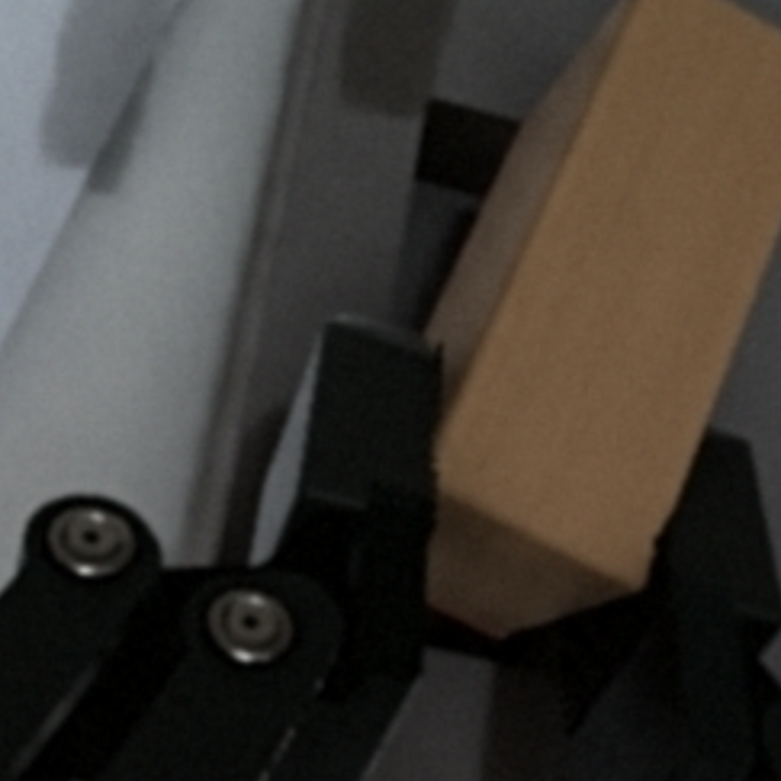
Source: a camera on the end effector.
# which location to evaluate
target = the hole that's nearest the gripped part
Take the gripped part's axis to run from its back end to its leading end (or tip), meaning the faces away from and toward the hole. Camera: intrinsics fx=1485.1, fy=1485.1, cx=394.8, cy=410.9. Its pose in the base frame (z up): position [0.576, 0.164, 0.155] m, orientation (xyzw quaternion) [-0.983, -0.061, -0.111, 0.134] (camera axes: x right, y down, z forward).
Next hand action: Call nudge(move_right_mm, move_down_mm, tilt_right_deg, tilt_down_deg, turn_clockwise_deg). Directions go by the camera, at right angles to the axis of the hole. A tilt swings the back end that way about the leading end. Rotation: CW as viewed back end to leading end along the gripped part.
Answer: nudge(-0.5, 0.3, -1, 0, -14)

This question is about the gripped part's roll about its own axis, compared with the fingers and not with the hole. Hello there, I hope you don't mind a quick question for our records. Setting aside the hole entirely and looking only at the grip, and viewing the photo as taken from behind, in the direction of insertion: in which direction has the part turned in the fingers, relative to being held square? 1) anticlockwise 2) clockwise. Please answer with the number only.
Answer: 2

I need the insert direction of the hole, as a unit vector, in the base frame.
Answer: [0.00, 0.00, -1.00]

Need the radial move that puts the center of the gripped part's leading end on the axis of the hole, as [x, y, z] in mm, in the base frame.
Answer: [-0.5, -0.3, 0.0]

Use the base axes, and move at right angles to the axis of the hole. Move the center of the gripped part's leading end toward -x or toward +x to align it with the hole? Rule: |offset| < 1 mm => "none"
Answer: none
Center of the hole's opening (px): (501, 375)
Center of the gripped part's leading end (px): (511, 369)
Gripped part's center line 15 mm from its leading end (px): (573, 317)
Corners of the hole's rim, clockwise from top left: (427, 94), (650, 156), (582, 679), (330, 628)
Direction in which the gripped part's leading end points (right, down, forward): [-0.25, 0.25, 0.94]
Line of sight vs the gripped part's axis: 25°
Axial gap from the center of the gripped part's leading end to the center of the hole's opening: 1.2 mm
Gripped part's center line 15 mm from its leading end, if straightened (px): (570, 316)
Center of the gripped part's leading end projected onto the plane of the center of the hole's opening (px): (507, 373)
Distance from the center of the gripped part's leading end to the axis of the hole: 0.6 mm
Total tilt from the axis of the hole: 1°
